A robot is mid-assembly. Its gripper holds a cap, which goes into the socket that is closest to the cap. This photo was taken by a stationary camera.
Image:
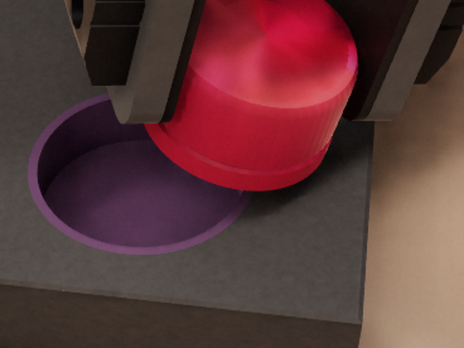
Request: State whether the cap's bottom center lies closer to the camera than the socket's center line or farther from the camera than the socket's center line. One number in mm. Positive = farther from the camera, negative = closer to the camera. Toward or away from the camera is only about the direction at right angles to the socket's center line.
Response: 3.1
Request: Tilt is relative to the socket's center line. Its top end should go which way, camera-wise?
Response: Away from the camera.
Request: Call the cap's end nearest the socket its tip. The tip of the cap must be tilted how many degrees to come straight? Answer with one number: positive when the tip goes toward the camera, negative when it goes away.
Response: +2°
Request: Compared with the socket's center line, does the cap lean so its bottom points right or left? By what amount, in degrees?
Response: left, 13°
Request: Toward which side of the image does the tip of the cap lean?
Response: Left
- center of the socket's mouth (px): [141, 168]
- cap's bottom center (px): [235, 116]
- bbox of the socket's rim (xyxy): [37, 96, 245, 246]
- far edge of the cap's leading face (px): [236, 48]
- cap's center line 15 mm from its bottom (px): [262, 45]
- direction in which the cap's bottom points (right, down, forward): [-0.20, 0.61, 0.77]
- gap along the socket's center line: 8.7 mm
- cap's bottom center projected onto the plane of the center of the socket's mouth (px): [232, 156]
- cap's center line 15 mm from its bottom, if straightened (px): [240, 40]
